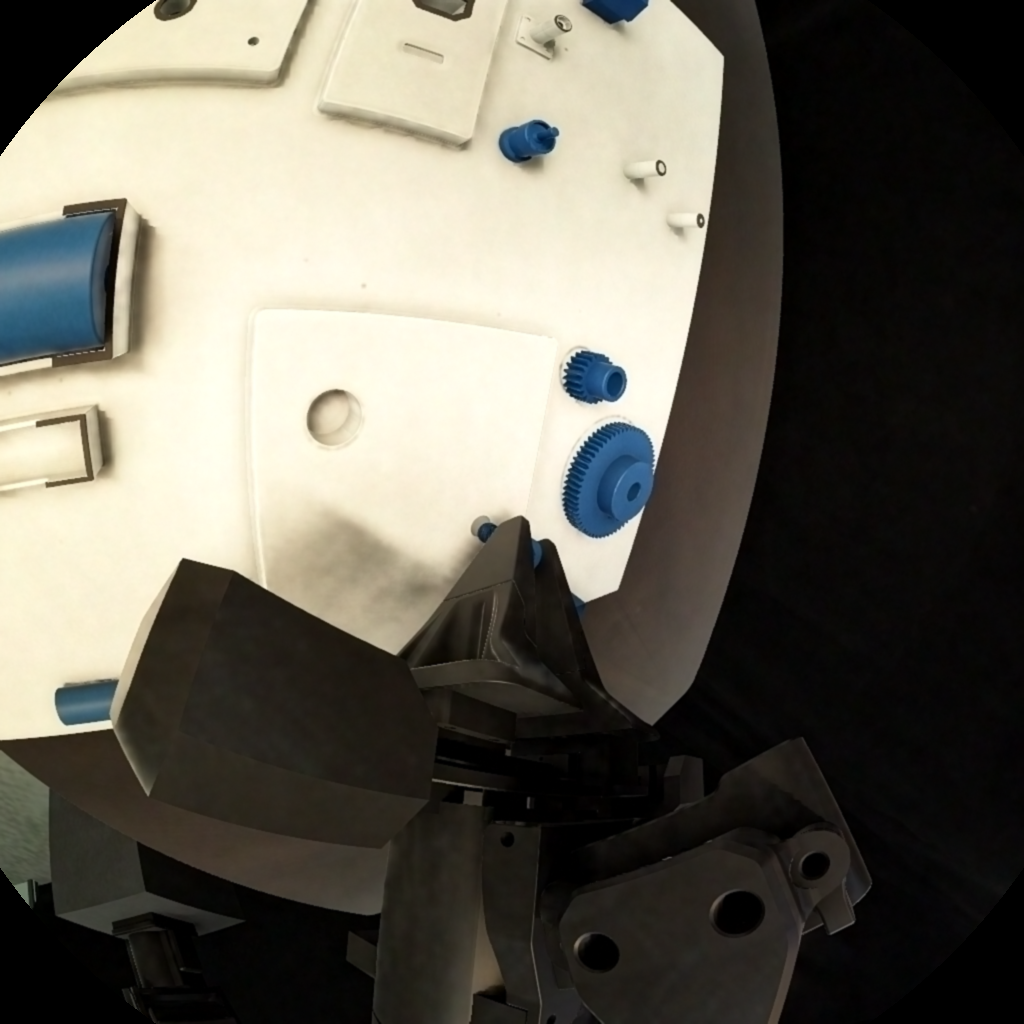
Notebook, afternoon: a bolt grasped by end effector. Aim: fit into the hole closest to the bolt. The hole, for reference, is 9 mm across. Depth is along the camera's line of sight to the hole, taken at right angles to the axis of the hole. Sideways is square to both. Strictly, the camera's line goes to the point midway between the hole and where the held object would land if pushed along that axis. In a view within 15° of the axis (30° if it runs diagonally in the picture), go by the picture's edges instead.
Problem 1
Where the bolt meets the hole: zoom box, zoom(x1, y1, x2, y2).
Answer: zoom(430, 500, 530, 600)
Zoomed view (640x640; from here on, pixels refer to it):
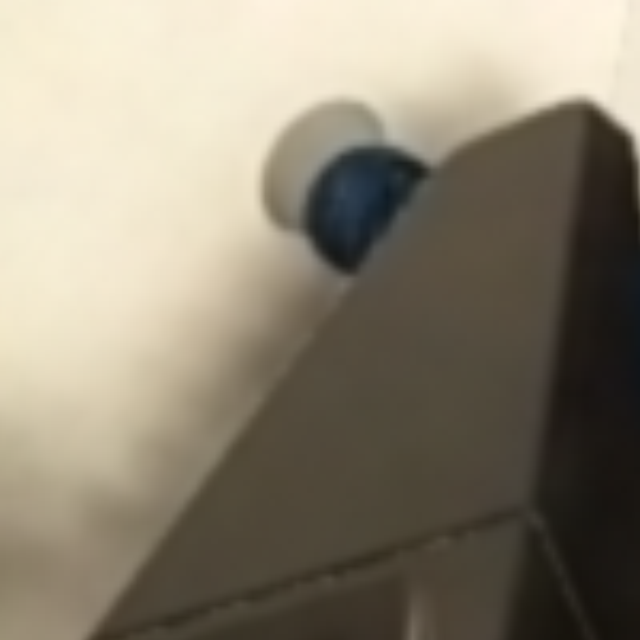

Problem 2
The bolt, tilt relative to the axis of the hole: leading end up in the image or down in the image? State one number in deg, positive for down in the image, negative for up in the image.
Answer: 4

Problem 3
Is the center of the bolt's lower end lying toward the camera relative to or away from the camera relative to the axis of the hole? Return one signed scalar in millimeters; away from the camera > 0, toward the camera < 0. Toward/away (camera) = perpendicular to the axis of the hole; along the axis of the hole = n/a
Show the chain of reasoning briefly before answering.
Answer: Leading end at [363, 205], hole at [325, 168]
Gap along the axis ≈ 1.1 mm
Pushed straight in, it lands at [352, 197]
Its miss has a component of 39.1 px away from the camera
Scale that way ≈ 11.67 px/mm
Offset = 39.1 / 11.67 = 3.4 mm
Final answer: 3.4

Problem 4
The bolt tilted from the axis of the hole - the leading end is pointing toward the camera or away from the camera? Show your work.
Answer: If it were straight, the bolt would be seen about 45° from end-on
It's seen about 35° from end-on
Its tail end leans 45 - 35 = 10° toward the camera, so its leading end points away from the camera
Final answer: Away

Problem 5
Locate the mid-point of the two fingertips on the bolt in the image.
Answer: [593, 201]

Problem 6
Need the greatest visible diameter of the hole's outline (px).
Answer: 148 px

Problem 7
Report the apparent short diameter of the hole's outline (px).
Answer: 106 px

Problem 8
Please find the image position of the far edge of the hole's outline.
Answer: [366, 201]

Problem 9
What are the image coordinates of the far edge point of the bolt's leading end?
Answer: [406, 239]

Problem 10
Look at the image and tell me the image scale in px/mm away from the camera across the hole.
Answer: 11.8
